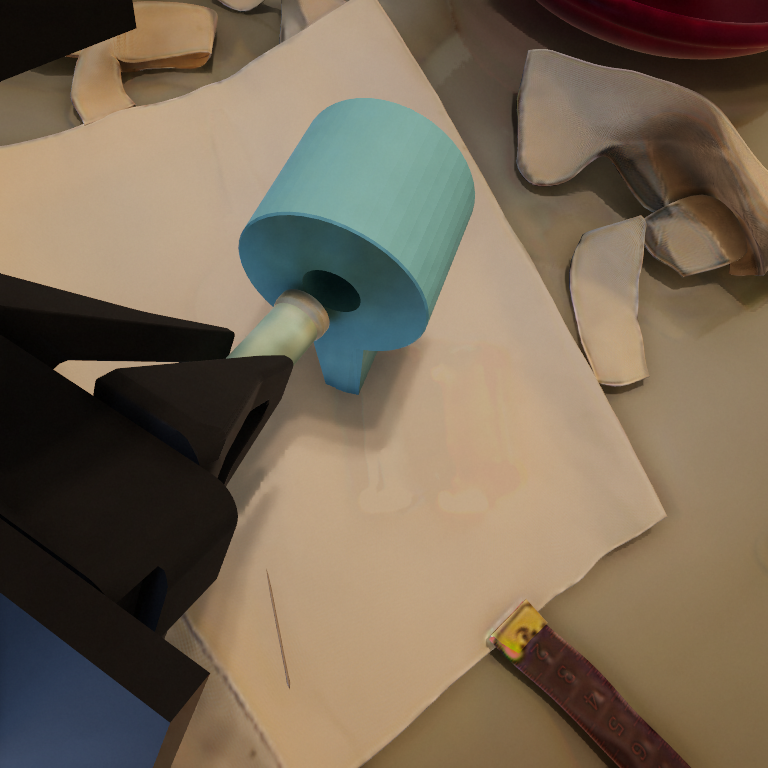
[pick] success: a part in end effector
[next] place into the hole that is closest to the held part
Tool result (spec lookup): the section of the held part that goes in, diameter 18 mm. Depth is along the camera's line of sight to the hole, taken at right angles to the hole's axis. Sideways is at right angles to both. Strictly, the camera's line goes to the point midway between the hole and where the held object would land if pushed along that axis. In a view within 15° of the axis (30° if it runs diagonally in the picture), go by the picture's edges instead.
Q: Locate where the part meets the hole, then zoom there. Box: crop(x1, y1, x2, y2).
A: crop(220, 240, 400, 420)
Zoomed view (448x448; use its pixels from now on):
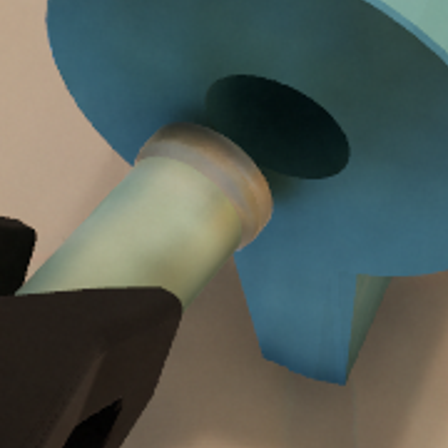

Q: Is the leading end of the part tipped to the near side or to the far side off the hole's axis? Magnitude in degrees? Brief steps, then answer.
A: If it were straight, the part would be seen about 61° from end-on
It's seen about 56° from end-on
Its rear end leans 61 - 56 = 5° to the near side, so its leading end points to the far side
Answer: far side, 5 degrees

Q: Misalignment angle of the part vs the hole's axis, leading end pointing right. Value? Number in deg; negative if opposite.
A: 11

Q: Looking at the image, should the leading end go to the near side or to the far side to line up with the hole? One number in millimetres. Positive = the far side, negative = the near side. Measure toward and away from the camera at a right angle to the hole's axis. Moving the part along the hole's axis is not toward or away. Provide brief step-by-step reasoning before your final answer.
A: Leading end at (215, 173), hole at (277, 129)
Gap along the axis ≈ 2.7 mm
Pushed straight in, it lands at (224, 157)
Its miss has a component of 50.2 px to the far side
Scale that way ≈ 4.11 px/mm
Offset = 50.2 / 4.11 = 12.2 mm
Answer: -12.2
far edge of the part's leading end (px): (197, 207)
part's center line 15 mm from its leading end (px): (147, 250)
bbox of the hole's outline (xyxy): [205, 75, 349, 178]
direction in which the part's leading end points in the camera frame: [0.48, -0.70, 0.54]
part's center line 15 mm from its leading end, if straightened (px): (166, 268)
